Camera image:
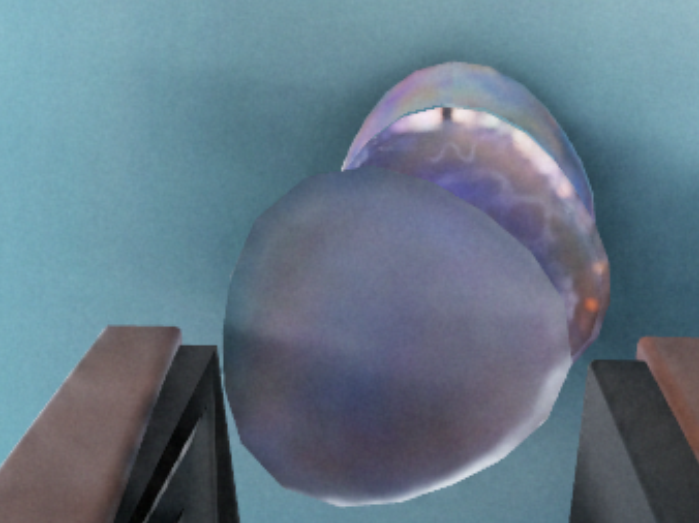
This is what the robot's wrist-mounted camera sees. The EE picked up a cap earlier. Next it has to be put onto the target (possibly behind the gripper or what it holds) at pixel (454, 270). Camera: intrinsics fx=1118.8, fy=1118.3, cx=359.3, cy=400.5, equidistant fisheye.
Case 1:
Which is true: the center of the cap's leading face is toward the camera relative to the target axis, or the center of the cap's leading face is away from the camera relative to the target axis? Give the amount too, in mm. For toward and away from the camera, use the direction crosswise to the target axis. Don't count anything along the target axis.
toward, 2.0 mm

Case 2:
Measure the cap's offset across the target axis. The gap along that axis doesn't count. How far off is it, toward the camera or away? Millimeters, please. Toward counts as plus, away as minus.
+2.0 mm

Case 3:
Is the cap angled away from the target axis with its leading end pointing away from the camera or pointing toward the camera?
away

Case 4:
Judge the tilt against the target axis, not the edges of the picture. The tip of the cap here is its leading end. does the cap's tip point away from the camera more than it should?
yes

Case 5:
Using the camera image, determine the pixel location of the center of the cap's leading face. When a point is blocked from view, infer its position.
(387, 341)

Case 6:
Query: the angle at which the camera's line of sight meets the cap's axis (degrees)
16.5°

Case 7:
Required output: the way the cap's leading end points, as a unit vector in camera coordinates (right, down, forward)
[0.00, -0.33, 0.94]

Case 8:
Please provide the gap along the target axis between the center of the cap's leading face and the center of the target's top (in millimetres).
19.6 mm

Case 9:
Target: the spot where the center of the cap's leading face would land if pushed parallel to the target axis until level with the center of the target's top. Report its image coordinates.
(411, 237)
